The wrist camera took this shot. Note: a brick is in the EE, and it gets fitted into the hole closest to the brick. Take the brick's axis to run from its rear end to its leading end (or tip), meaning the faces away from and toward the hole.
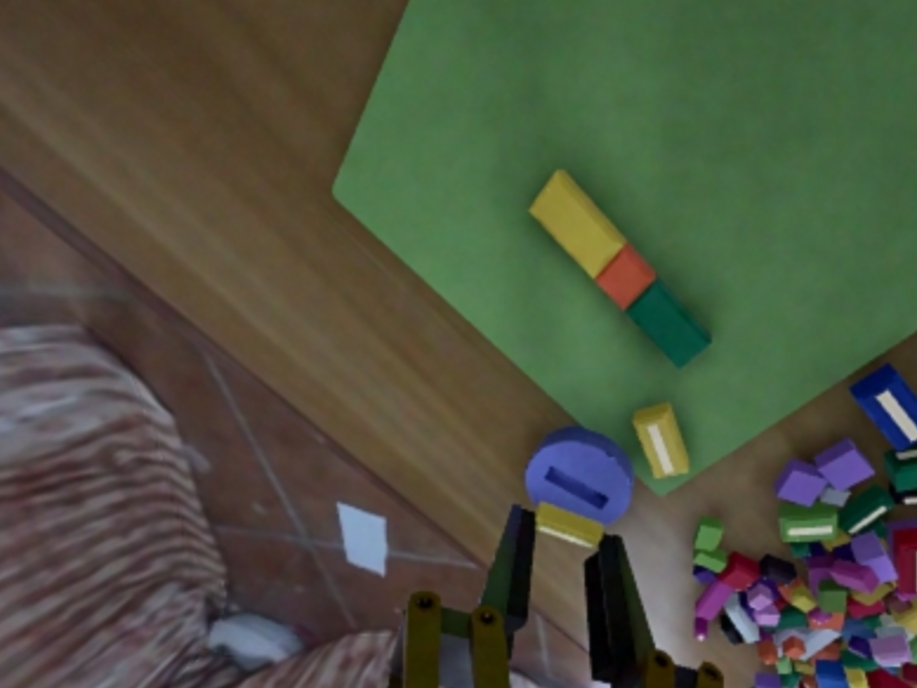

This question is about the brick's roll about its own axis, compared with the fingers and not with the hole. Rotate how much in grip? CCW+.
+4°
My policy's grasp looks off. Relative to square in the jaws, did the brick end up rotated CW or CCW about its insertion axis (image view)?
CW
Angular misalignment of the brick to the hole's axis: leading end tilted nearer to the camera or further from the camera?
nearer
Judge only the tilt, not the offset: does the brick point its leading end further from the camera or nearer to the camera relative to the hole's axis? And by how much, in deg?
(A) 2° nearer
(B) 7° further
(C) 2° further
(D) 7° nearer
D
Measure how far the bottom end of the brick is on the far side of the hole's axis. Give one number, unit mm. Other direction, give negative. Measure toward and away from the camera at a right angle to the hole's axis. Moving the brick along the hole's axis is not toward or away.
5.2
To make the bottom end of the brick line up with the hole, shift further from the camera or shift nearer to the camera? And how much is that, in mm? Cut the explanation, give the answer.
nearer, 5.2 mm
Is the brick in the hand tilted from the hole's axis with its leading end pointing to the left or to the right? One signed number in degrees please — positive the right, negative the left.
-9
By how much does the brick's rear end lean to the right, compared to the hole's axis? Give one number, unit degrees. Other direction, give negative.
9
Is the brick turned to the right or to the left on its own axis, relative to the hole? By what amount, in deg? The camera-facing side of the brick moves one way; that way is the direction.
left, 1°
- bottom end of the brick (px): (569, 517)
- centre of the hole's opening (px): (576, 488)
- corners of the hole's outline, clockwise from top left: (551, 466), (610, 498), (601, 510), (543, 478)
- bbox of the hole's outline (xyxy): [543, 466, 610, 510]
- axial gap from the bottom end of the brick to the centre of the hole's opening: 15.6 mm
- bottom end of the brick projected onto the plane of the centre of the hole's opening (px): (576, 497)
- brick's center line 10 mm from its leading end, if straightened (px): (564, 531)
